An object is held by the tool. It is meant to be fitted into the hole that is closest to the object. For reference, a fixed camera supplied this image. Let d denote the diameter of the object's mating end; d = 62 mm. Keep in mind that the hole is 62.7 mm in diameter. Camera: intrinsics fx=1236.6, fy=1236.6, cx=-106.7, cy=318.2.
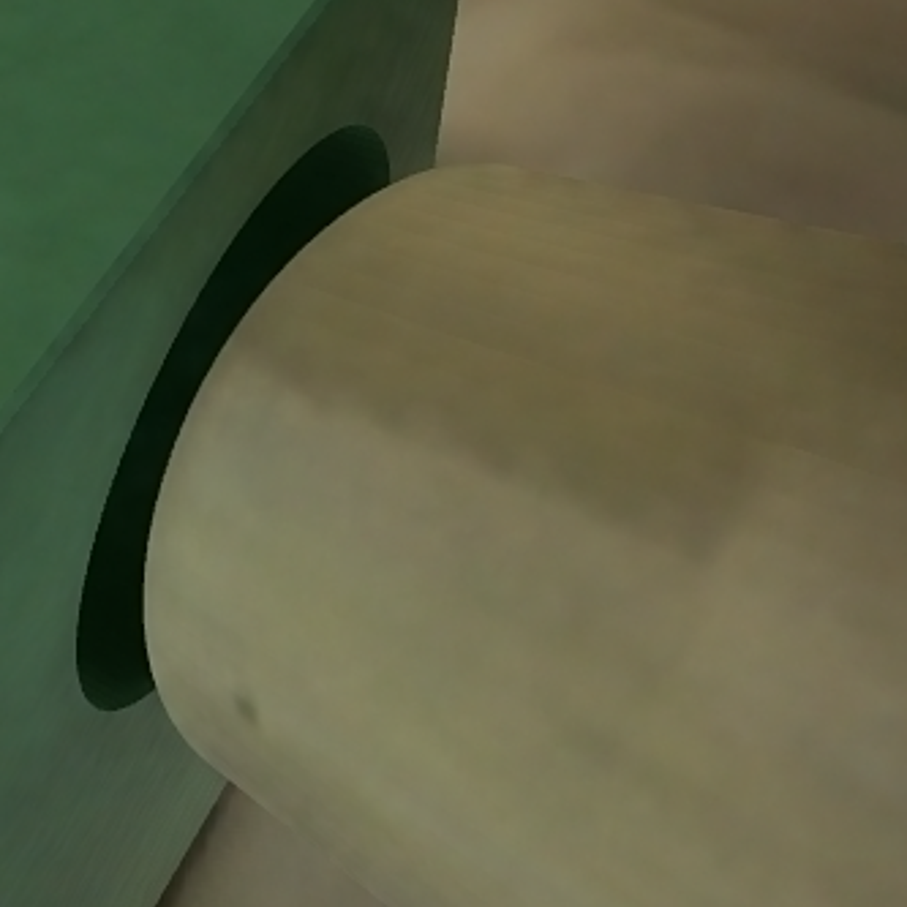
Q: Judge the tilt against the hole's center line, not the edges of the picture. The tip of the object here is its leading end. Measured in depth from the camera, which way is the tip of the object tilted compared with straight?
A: Away from the camera

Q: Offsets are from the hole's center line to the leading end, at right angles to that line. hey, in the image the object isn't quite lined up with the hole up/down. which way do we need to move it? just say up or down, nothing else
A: down

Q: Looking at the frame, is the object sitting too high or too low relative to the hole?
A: Too high

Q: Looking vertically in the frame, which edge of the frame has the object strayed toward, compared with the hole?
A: The top edge
